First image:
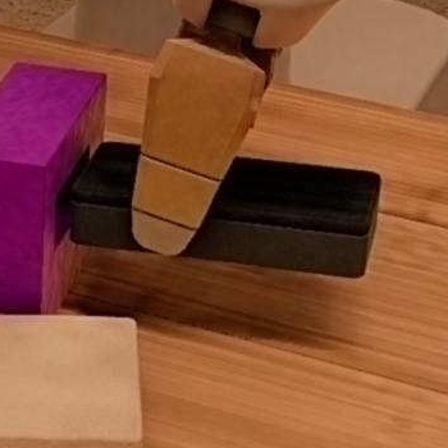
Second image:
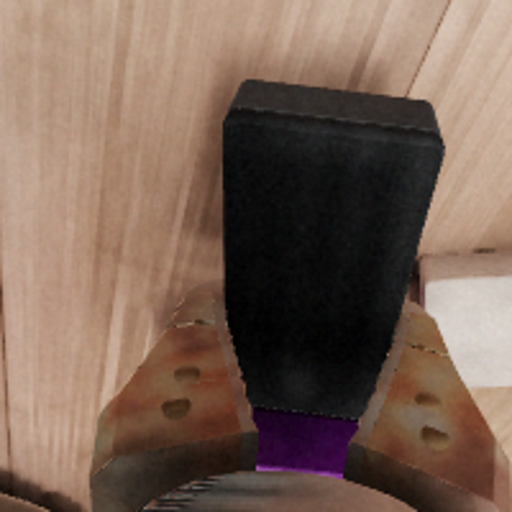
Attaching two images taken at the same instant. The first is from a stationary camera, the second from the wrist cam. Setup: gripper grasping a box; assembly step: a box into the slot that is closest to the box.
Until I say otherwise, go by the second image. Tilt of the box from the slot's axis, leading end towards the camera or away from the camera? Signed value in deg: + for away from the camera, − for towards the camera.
+1
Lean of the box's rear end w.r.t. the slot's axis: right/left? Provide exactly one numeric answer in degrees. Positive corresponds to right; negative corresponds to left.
-1
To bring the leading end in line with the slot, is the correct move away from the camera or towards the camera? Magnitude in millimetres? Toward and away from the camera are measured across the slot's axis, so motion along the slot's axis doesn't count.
Away, 3.0 mm
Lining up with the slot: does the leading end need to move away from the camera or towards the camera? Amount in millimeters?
Away, 3.0 mm
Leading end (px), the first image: (83, 190)
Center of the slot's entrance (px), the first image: (72, 196)
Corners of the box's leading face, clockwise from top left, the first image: (99, 140), (97, 191), (67, 242), (69, 188)
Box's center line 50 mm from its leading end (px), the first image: (192, 203)
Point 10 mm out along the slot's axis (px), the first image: (93, 200)
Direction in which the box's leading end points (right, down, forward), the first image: [-0.97, -0.12, 0.20]
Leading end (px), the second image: (301, 386)
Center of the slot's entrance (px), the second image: (307, 388)
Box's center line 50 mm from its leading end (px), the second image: (312, 305)
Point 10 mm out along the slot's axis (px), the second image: (309, 373)
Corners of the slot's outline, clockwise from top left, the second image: (241, 354), (375, 369), (379, 424), (231, 408)
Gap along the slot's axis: 4.6 mm
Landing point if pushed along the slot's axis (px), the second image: (300, 392)
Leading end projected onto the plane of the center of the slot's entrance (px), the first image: (74, 188)
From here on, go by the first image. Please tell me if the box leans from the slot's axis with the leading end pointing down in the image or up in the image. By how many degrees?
Down, 1°
